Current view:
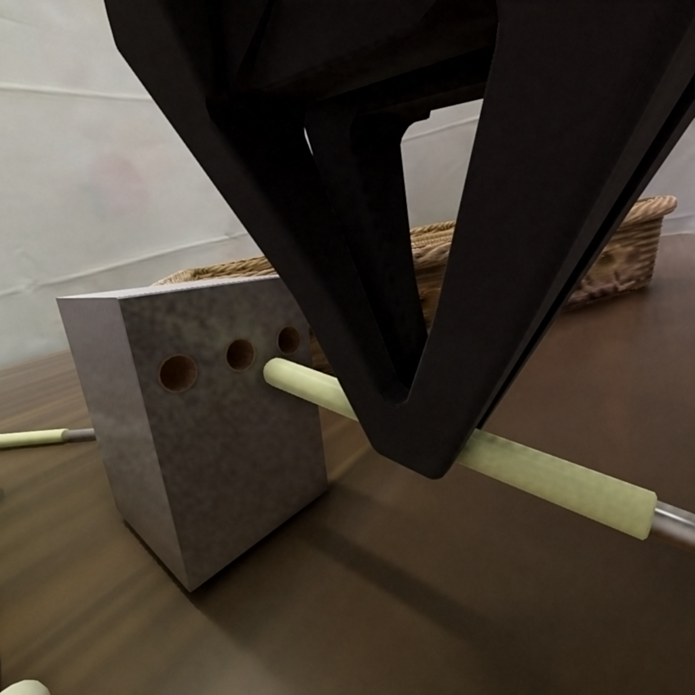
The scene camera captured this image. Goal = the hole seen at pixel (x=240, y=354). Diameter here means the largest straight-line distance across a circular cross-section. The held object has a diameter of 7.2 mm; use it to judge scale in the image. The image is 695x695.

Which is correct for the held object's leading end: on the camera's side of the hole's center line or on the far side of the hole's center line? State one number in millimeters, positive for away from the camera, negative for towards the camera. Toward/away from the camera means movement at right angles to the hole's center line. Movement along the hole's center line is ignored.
8

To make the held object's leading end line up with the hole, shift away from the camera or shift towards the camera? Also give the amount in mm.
Towards, 8 mm

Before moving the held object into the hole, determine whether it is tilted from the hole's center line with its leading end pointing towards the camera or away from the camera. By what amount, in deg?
Towards, 2°

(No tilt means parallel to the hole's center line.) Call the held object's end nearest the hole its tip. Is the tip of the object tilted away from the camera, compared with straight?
No

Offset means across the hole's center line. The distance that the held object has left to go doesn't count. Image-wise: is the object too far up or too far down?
Too far down

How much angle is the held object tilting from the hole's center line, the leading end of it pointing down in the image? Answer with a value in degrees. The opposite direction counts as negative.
-6

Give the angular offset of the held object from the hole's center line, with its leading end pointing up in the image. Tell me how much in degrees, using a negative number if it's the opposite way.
6
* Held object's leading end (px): x=270, y=369
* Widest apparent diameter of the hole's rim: 31 px
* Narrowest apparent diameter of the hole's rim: 27 px
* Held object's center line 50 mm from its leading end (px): x=441, y=435
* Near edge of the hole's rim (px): x=226, y=351
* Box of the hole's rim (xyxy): [226, 339, 254, 370]
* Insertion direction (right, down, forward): [-0.75, -0.09, 0.66]
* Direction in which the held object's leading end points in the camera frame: [-0.75, -0.20, 0.63]
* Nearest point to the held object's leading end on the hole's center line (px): x=247, y=355
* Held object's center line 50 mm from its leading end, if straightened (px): x=443, y=405
